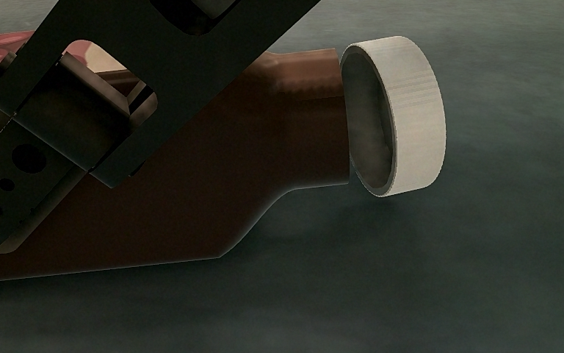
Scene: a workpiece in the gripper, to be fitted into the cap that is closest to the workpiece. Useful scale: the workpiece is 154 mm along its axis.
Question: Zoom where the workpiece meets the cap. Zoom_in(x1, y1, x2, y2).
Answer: zoom_in(130, 0, 420, 290)
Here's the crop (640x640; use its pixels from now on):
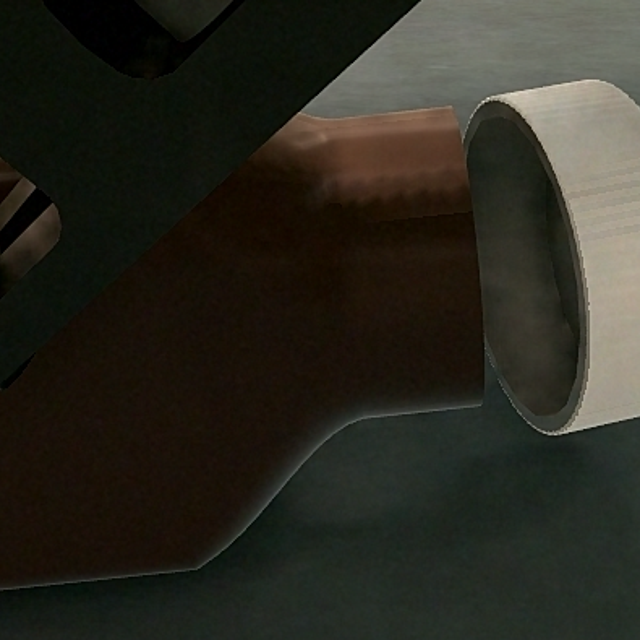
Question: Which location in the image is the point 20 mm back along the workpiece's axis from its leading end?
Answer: [293, 276]
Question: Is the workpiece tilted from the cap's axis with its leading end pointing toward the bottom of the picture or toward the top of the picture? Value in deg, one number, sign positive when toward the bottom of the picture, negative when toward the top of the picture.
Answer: 5.0
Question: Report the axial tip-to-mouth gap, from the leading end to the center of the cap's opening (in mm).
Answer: 6.6
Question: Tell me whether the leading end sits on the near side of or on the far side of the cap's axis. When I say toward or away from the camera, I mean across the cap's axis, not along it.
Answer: near side
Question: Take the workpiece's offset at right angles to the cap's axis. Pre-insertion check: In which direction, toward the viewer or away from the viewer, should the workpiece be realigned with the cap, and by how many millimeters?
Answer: Away from the viewer, 1.8 mm
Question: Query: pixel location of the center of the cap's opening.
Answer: [516, 268]
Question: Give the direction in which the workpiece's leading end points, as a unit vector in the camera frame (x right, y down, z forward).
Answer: [0.99, -0.11, -0.02]
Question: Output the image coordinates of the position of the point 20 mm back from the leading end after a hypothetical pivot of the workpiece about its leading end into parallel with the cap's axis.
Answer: [298, 290]
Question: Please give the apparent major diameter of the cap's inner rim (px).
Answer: 308
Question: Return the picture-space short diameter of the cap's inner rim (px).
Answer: 104
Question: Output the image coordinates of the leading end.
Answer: [464, 257]
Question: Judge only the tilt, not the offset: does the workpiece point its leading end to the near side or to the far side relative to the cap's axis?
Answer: near side
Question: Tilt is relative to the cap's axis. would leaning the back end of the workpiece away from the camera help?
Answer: no
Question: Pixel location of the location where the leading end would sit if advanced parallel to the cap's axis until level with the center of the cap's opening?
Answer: [517, 247]
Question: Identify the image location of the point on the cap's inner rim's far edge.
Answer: [470, 276]
